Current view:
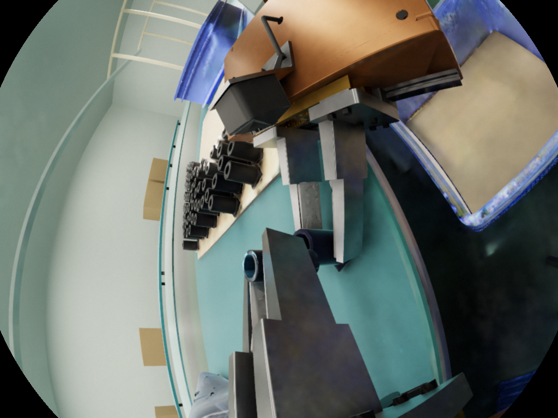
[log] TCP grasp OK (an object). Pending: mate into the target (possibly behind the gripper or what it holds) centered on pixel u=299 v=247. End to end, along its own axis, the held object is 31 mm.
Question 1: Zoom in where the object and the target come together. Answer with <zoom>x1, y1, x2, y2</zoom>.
<zoom>230, 190, 370, 330</zoom>
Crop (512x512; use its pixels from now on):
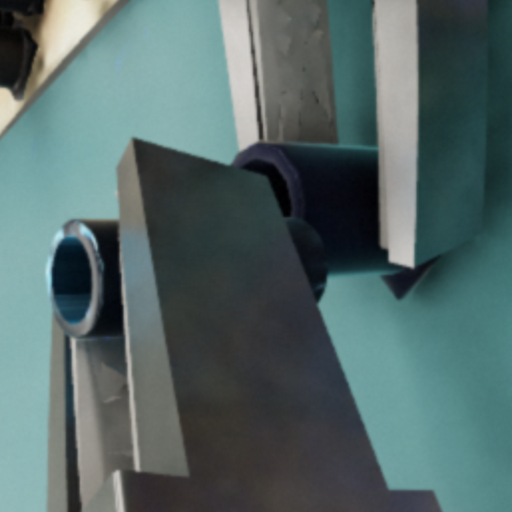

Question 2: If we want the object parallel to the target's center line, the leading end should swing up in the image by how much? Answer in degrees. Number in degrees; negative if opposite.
-1.2

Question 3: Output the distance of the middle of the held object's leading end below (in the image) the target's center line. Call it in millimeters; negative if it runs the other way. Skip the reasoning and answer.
7

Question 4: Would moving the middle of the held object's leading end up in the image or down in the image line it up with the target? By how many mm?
Up, 7 mm

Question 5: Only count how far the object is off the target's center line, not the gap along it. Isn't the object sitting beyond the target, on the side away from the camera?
No

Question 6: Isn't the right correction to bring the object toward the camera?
No
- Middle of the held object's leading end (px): [294, 267]
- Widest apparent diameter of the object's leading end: 99 px
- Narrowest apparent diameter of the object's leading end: 69 px
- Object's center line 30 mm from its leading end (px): [79, 279]
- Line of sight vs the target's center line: 49.9 degrees
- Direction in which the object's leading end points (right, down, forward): [0.82, 0.11, 0.56]
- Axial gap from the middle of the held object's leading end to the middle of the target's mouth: 1 mm
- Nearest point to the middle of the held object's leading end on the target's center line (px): [249, 210]
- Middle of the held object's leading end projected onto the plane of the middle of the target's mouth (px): [300, 266]
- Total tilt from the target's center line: 1.3 degrees
